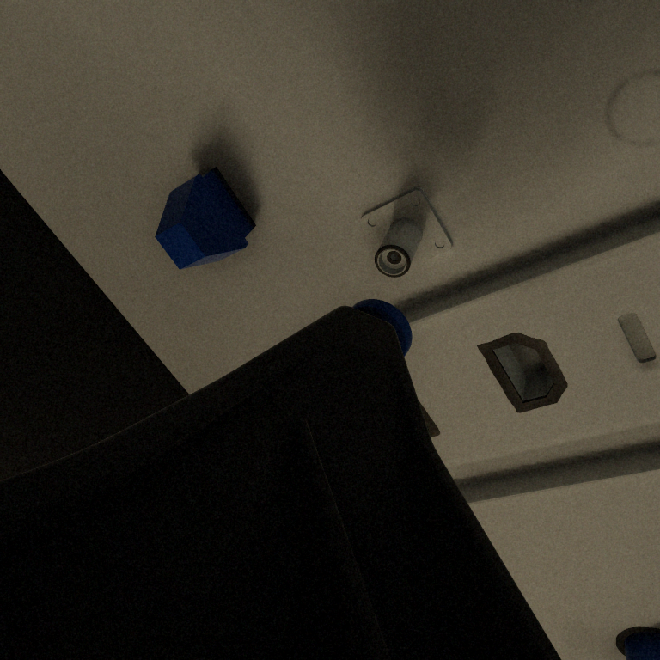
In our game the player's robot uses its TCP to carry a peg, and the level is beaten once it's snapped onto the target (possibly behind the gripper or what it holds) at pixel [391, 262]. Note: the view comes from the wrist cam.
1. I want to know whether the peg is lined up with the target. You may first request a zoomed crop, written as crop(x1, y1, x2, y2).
crop(310, 210, 480, 380)
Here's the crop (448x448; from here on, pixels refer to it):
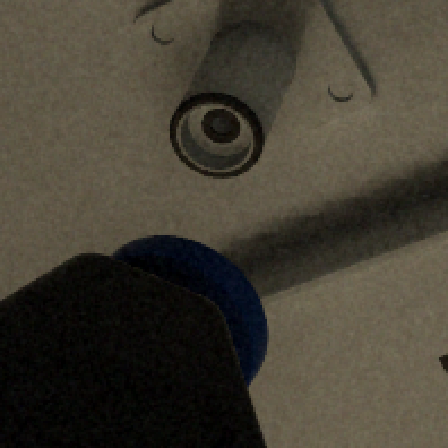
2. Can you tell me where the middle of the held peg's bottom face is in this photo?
[180, 318]
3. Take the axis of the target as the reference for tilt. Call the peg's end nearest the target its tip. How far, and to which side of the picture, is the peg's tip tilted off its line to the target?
10° to the right
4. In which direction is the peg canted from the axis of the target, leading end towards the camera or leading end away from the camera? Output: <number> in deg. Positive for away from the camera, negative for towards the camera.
3
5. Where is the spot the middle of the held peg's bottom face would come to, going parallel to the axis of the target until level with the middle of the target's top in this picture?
[240, 178]
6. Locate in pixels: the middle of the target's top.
[215, 138]
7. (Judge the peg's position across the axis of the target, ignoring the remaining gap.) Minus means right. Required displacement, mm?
3.5 mm
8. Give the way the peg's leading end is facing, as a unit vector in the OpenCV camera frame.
[0.43, -0.45, 0.78]
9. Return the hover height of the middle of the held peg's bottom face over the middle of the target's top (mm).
21.9 mm
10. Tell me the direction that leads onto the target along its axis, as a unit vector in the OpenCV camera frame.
[0.30, -0.56, 0.77]
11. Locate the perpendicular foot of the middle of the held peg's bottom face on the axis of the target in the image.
[150, 275]
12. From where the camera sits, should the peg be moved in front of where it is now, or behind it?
in front
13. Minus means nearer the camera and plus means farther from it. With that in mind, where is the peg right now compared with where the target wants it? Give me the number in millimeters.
+2.7 mm
